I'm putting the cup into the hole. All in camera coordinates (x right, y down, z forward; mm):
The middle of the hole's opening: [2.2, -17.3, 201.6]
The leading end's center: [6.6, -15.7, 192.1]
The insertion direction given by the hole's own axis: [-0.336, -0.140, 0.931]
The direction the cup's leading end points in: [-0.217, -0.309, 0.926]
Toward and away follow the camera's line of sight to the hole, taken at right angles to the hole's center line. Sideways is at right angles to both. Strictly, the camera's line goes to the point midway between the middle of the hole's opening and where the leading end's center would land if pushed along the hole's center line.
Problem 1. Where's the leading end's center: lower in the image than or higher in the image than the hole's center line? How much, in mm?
0.0 mm
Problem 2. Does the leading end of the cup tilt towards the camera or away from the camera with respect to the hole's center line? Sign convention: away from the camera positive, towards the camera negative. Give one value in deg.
5
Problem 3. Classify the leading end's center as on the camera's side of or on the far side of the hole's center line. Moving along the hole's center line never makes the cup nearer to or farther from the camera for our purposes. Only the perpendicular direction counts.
far side
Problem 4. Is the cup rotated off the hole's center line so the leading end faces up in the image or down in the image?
up
